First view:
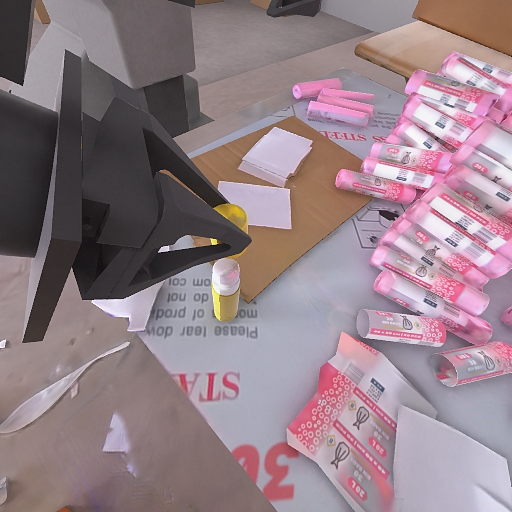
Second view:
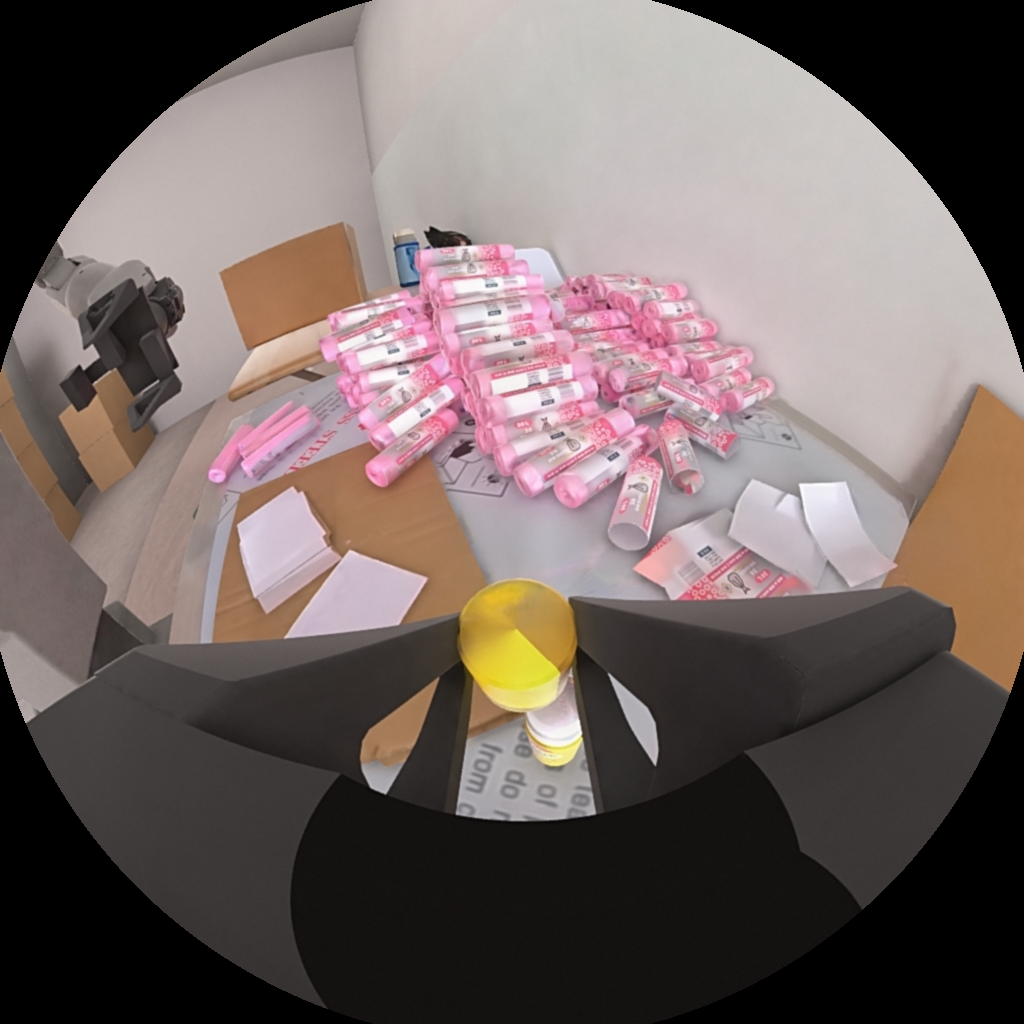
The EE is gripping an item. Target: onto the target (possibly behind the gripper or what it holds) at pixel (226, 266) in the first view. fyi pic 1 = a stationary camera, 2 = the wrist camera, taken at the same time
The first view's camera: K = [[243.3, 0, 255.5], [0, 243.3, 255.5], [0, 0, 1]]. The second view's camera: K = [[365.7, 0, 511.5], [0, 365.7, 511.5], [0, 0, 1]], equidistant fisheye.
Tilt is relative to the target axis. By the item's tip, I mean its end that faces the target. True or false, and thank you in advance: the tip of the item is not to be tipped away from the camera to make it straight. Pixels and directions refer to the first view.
True
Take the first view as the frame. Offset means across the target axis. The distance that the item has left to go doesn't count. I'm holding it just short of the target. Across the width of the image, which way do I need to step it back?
To the left.
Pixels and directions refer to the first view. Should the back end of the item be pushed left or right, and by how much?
Right, 4.4°
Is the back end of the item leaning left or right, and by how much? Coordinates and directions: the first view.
Left, 4.4°
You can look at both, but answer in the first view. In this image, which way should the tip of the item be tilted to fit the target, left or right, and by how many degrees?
Left, 4.4 degrees
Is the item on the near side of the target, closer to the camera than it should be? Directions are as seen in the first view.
No
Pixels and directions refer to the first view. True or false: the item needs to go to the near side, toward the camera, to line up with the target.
True
